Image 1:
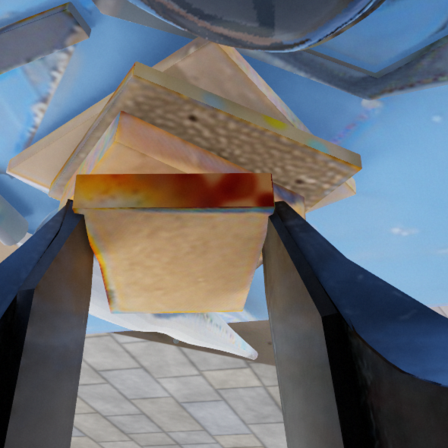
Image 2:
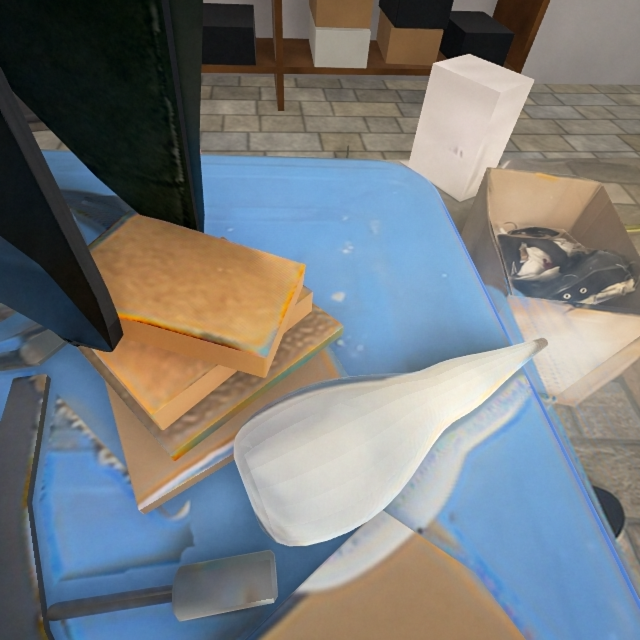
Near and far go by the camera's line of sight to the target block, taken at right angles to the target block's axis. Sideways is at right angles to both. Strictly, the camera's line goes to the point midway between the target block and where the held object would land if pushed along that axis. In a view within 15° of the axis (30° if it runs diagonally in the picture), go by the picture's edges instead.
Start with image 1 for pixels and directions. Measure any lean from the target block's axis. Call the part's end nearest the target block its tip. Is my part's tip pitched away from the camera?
No.
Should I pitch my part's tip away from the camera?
Yes.
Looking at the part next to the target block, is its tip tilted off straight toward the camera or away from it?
Its tip is tilted off toward the camera.
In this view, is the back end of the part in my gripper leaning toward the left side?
No
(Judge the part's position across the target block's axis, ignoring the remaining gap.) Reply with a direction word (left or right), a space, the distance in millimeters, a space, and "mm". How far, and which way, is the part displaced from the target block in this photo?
left 1.9 mm
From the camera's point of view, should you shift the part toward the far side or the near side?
The far side
